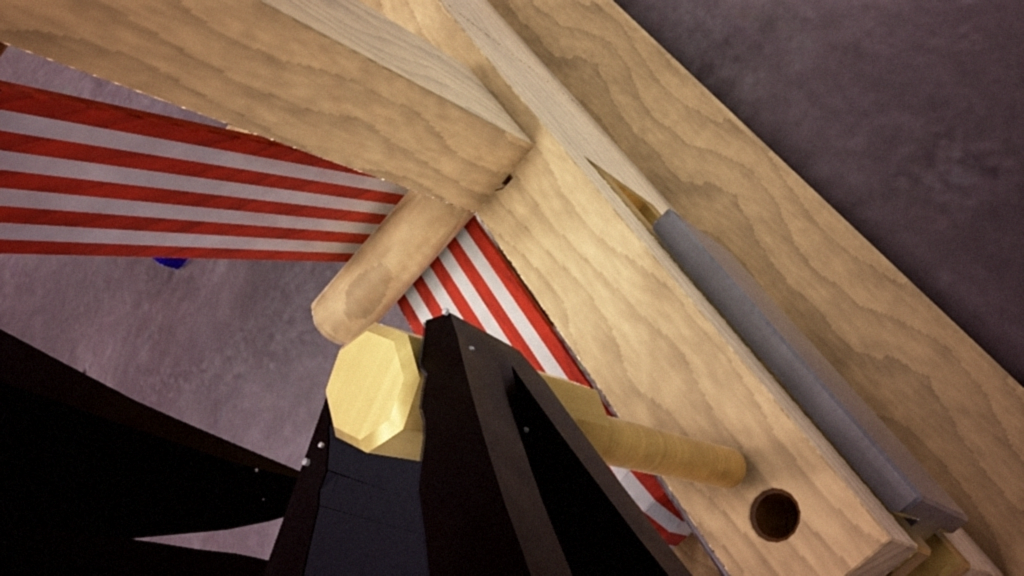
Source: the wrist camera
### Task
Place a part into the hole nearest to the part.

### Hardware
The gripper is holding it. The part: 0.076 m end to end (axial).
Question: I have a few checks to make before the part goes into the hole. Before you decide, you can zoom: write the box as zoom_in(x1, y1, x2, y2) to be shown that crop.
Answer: zoom_in(650, 376, 850, 576)
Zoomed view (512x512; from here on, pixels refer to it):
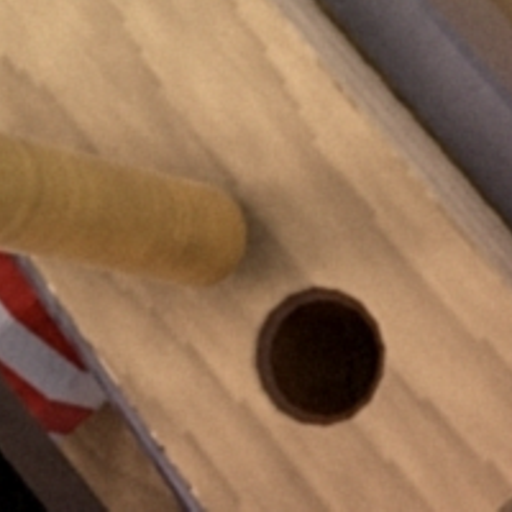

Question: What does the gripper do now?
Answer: Tilt the part's rear end 3° toward the top of the picture, pivoting on its leading end. Shift the part 4.3 mm toward the bottom of the picture and 7.7 mm to the near side. Then slide it straight in.
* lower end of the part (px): (208, 238)
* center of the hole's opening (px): (317, 355)
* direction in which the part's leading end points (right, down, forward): [0.61, 0.24, 0.75]
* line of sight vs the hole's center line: 24°
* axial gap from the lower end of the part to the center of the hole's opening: 1.7 mm
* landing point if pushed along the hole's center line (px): (221, 243)
